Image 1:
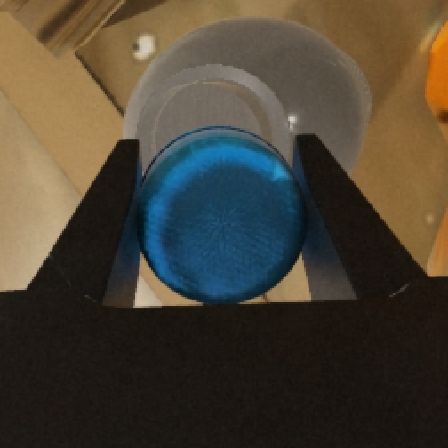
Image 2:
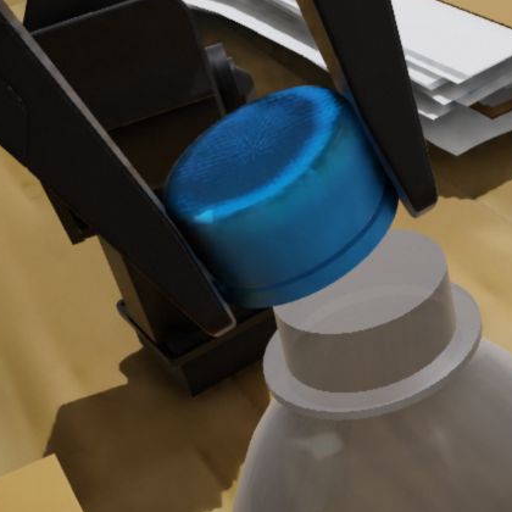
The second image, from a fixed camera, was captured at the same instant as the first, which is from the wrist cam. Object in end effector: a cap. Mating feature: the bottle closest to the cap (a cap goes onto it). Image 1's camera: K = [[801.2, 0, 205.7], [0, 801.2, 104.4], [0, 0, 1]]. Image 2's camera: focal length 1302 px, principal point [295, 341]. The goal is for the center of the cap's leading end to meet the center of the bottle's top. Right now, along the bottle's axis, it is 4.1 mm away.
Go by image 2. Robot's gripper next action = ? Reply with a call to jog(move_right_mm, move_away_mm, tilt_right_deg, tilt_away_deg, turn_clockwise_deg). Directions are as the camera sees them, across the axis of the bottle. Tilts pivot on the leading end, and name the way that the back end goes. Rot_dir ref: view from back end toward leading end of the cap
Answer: jog(6.1, -10.3, 12, 3, 0)
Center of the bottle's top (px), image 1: [199, 146]
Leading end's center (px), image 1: [218, 205]
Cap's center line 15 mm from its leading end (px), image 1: [223, 221]
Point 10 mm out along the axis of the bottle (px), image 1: [189, 153]
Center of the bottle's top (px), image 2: [357, 278]
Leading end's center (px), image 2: [301, 232]
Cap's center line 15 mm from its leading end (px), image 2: [255, 156]
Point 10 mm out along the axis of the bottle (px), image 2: [341, 221]
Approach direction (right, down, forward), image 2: [0.26, 0.78, 0.57]
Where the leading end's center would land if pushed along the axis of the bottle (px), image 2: [308, 255]
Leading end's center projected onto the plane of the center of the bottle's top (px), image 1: [221, 200]
